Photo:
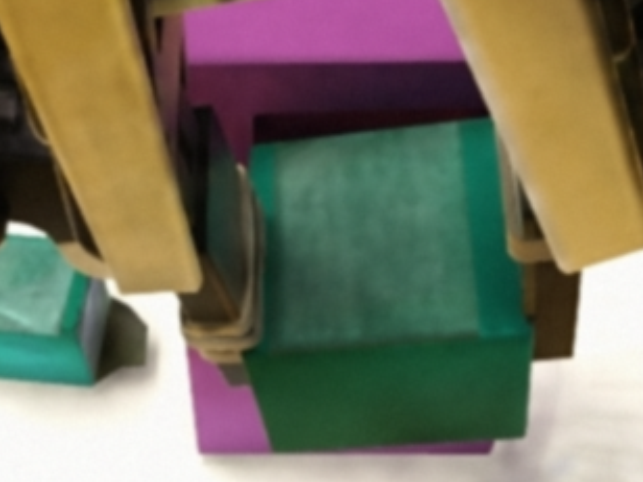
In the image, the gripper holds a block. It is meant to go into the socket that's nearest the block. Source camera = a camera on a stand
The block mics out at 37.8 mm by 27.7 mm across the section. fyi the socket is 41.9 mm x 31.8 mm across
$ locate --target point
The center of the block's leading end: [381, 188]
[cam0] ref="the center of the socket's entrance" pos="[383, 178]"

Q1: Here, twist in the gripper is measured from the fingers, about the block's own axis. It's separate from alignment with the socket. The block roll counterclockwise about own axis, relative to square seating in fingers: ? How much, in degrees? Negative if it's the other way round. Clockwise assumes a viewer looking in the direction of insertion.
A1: -2
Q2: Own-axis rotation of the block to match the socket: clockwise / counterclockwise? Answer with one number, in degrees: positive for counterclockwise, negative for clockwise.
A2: -10
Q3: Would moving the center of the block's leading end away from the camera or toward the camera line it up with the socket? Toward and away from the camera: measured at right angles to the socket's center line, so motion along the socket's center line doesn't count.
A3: Away
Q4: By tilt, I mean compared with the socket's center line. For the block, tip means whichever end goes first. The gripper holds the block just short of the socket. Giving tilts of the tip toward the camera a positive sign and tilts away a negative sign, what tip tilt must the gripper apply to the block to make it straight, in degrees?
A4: +4°
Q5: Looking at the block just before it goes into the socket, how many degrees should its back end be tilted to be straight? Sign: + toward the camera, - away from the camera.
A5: -4°
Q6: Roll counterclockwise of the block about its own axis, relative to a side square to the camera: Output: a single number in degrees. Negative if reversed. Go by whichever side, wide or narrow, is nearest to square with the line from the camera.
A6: 3
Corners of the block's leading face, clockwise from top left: [246, 139], [507, 108], [505, 234], [276, 256]
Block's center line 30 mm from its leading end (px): [389, 346]
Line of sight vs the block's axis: 47°
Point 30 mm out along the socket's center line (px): [394, 339]
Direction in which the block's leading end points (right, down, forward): [0.05, -0.84, 0.54]
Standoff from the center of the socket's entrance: 3 mm
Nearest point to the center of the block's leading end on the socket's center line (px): [384, 195]
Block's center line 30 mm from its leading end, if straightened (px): [393, 353]
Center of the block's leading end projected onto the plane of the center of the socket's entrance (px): [380, 171]
